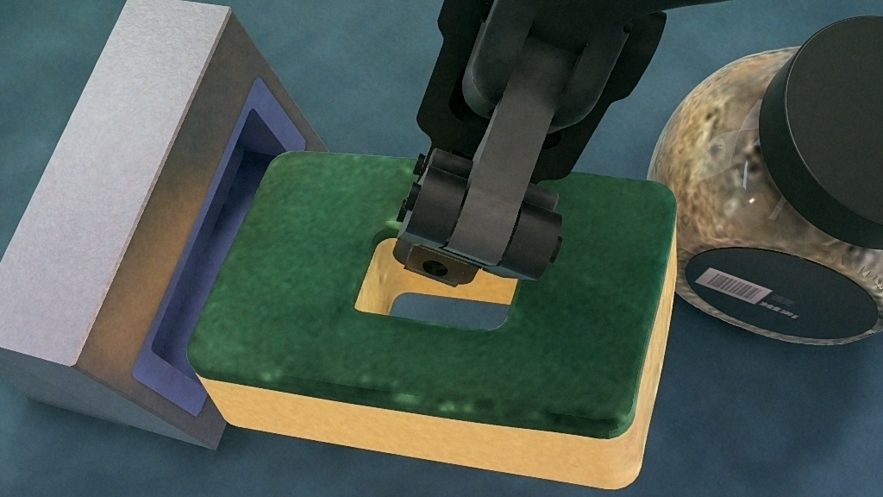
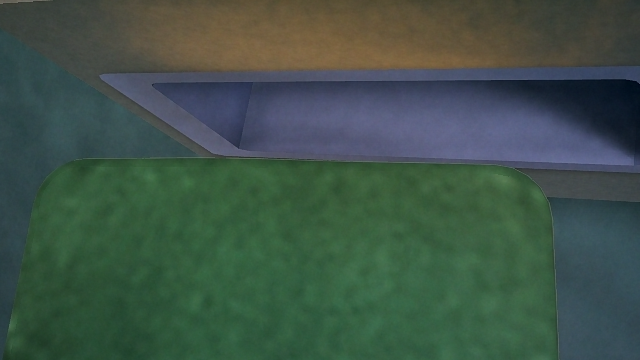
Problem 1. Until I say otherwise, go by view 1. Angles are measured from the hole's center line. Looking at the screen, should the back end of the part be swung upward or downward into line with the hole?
downward
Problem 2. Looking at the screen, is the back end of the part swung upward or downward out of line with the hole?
upward
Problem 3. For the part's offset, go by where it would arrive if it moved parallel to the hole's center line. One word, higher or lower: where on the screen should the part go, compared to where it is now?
higher
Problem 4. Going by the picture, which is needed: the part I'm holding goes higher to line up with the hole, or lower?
higher
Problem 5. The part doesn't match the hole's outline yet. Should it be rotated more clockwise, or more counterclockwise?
It should be rotated more counterclockwise.
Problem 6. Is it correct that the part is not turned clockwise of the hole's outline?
No
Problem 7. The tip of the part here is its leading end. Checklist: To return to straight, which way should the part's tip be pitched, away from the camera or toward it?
The tip should be pitched 3° away from the camera.
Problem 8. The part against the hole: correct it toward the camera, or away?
away
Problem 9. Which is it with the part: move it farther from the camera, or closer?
Move it farther from the camera, 9.7 mm.
